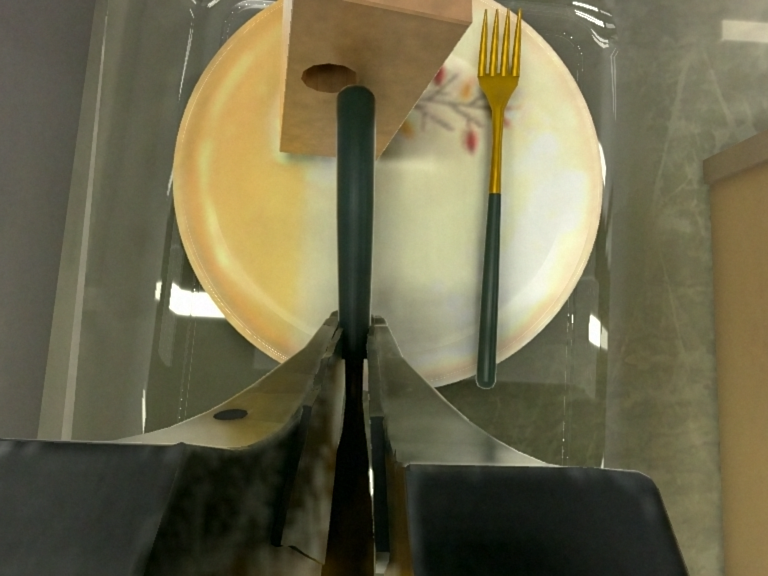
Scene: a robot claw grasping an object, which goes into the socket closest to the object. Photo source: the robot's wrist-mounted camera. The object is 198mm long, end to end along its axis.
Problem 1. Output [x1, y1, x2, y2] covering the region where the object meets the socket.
[260, 20, 450, 210]
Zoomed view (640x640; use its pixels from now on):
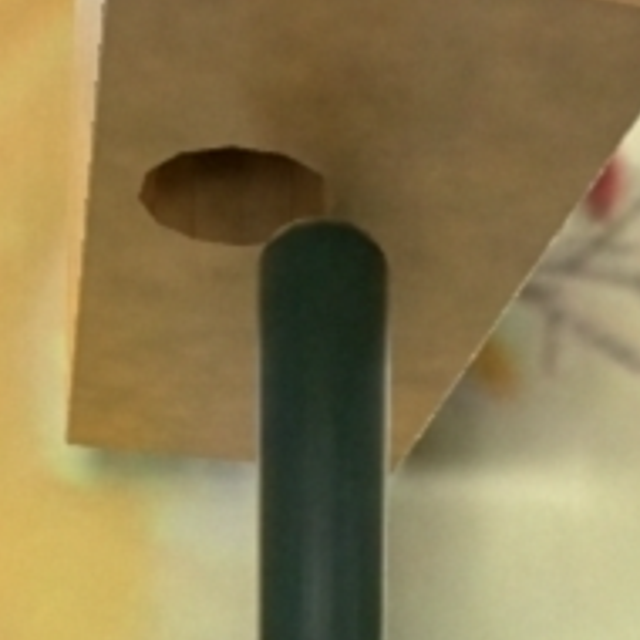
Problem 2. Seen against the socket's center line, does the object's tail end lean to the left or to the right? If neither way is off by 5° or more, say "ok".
ok
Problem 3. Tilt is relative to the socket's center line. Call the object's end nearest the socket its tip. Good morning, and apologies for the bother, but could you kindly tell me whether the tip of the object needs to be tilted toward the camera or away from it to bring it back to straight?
Toward
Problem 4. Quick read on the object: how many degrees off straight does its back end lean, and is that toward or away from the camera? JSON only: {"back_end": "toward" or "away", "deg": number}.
{"back_end": "toward", "deg": 3.5}
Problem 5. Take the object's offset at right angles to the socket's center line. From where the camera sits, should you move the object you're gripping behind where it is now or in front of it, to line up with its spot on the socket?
In front
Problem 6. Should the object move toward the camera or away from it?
toward
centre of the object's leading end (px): (323, 234)
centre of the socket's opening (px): (237, 199)
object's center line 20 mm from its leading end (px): (322, 422)
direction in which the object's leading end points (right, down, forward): [0.00, -0.99, 0.14]
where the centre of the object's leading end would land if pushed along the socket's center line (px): (323, 212)
